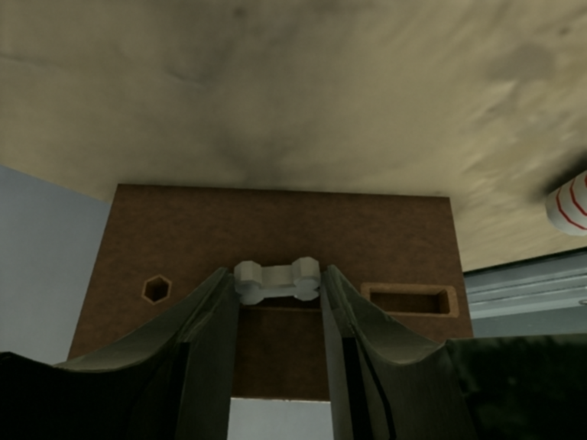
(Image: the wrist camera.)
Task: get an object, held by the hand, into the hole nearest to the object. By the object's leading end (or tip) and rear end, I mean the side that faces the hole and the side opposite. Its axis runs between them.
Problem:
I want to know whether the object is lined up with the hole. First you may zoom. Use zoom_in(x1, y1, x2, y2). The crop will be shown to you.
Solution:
zoom_in(190, 220, 360, 390)
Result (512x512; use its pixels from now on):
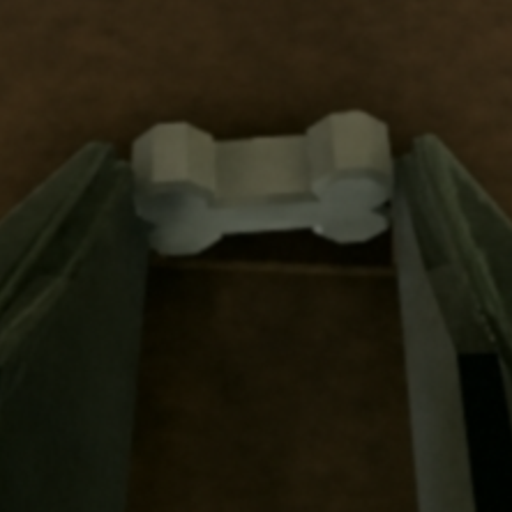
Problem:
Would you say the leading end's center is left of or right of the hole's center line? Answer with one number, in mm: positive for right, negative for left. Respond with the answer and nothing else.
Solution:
-1.7
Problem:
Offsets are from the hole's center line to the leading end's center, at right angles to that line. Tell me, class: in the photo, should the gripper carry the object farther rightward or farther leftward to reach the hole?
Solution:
It should carry it farther rightward.
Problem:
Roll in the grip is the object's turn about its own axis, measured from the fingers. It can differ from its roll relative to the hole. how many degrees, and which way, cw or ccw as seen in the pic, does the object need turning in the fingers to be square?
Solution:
2° cw
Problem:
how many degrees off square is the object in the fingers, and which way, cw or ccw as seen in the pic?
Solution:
2° ccw
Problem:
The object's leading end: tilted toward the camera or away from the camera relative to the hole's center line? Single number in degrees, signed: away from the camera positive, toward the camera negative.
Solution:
-15
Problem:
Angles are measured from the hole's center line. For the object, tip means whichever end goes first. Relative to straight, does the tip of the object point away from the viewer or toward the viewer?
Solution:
toward
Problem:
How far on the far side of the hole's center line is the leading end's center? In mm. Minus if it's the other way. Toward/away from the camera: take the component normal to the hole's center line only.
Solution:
-0.6
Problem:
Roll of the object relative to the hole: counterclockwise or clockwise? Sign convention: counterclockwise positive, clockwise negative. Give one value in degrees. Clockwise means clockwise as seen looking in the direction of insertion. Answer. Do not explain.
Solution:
6
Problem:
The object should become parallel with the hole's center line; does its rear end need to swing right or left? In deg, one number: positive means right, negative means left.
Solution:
1
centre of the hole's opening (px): (279, 223)
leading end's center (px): (266, 218)
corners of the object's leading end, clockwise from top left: (157, 193), (371, 178), (379, 243), (156, 259)
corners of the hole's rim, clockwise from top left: (164, 180), (398, 190), (398, 267), (156, 258)
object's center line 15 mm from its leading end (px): (261, 156)
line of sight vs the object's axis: 30°
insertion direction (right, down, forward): [-0.02, 0.45, 0.89]
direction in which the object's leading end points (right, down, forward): [0.02, 0.66, 0.75]
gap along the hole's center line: 5.2 mm
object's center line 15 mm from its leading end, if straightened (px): (264, 184)
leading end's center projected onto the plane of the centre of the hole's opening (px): (267, 228)
